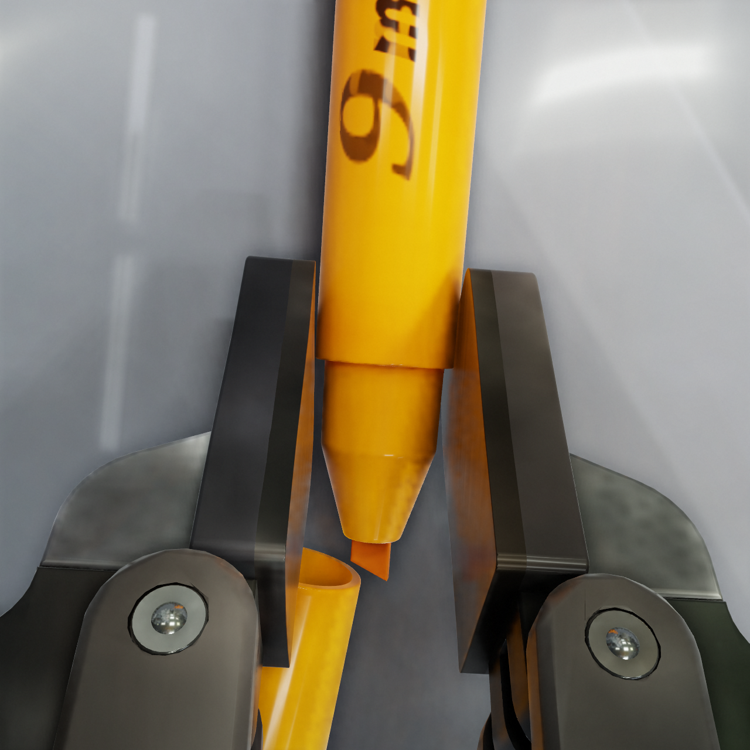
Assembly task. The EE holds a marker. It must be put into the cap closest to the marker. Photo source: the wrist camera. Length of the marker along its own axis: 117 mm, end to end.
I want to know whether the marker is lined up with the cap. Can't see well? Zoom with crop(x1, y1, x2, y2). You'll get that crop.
crop(160, 300, 540, 680)
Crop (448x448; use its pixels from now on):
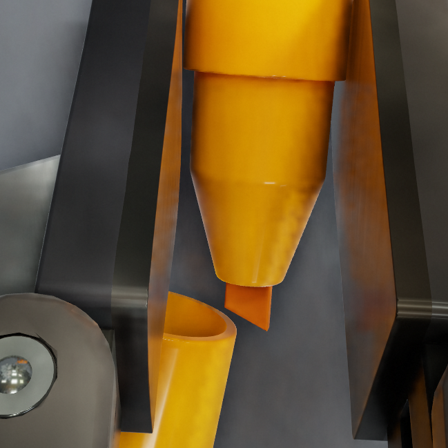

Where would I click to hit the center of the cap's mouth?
(164, 311)

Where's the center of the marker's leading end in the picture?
(251, 327)

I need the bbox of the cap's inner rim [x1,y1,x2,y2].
[101, 288, 227, 337]

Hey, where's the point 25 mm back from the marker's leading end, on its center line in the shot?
(269, 85)

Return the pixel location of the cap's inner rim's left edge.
(101, 295)

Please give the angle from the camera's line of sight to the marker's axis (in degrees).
73.0°

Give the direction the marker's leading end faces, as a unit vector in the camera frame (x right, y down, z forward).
[-0.07, 1.00, 0.05]

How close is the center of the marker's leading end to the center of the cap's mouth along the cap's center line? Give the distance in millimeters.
1.5 mm

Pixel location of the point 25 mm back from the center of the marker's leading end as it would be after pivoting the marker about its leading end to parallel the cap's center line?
(312, 92)

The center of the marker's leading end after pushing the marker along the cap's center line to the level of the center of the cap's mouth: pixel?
(248, 340)

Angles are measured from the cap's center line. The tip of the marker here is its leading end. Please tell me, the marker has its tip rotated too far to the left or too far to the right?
Too far to the right.

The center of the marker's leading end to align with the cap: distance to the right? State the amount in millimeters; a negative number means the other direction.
-9.2

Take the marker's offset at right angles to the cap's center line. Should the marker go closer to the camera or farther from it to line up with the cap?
Farther

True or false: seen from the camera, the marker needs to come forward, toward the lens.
False

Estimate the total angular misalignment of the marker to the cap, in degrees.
10.2°
